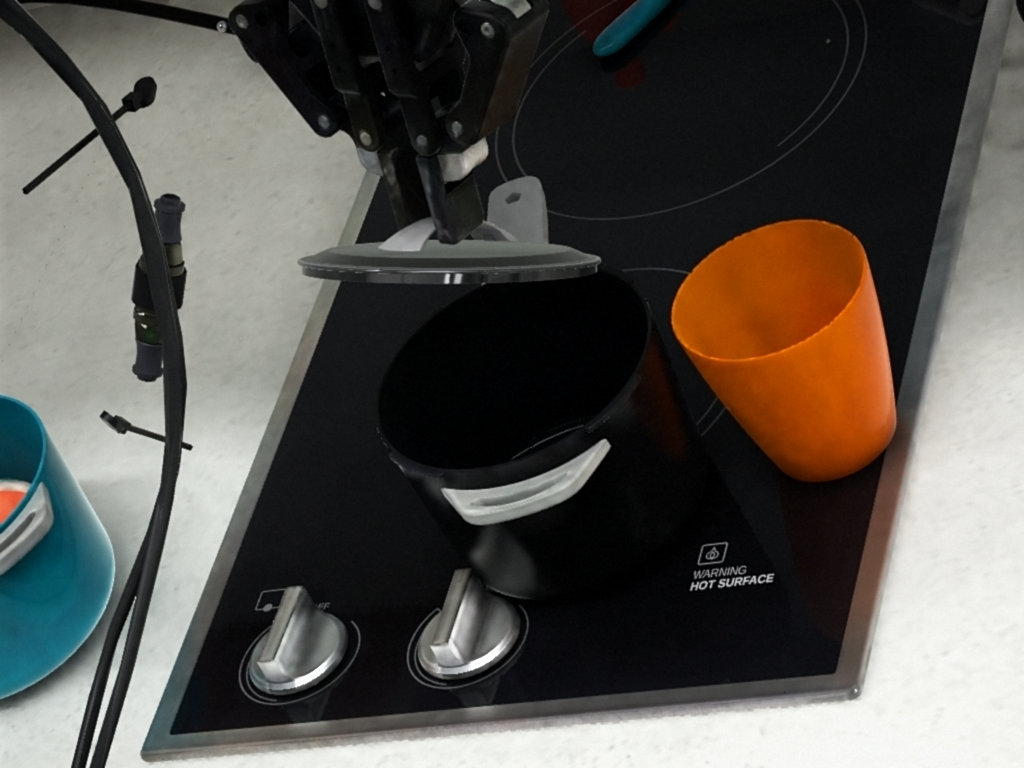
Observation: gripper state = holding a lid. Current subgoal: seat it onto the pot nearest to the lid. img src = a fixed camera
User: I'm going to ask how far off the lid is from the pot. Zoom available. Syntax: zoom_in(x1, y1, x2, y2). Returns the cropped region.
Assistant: zoom_in(280, 130, 850, 700)
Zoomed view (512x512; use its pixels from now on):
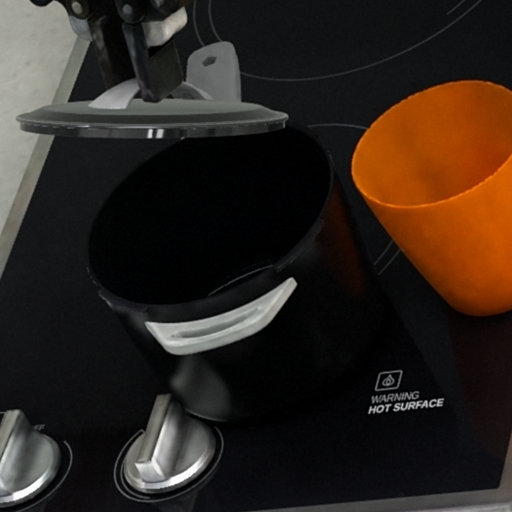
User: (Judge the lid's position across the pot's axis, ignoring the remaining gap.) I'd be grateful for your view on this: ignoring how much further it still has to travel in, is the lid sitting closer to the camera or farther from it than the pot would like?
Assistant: closer
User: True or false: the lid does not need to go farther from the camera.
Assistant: False
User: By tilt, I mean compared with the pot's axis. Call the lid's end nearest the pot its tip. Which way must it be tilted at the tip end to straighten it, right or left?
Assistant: right
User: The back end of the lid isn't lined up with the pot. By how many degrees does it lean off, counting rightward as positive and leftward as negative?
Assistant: +27°
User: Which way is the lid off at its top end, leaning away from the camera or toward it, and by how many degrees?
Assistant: Away from the camera, 30°
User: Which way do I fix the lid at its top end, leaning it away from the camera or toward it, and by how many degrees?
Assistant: Toward the camera, 30°
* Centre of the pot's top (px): (208, 211)
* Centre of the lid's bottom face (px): (152, 127)
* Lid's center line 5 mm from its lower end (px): (151, 115)
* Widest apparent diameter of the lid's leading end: 265 px
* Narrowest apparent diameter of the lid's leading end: 21 px
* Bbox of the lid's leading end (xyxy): [19, 117, 284, 138]
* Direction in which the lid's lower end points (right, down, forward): [0.00, 0.99, 0.11]
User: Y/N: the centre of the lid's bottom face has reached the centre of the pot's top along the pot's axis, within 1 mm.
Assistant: No
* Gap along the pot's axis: 54.5 mm
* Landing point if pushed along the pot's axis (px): (201, 221)
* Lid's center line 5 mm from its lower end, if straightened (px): (147, 118)
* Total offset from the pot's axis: 6.2 mm
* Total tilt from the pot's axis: 39°
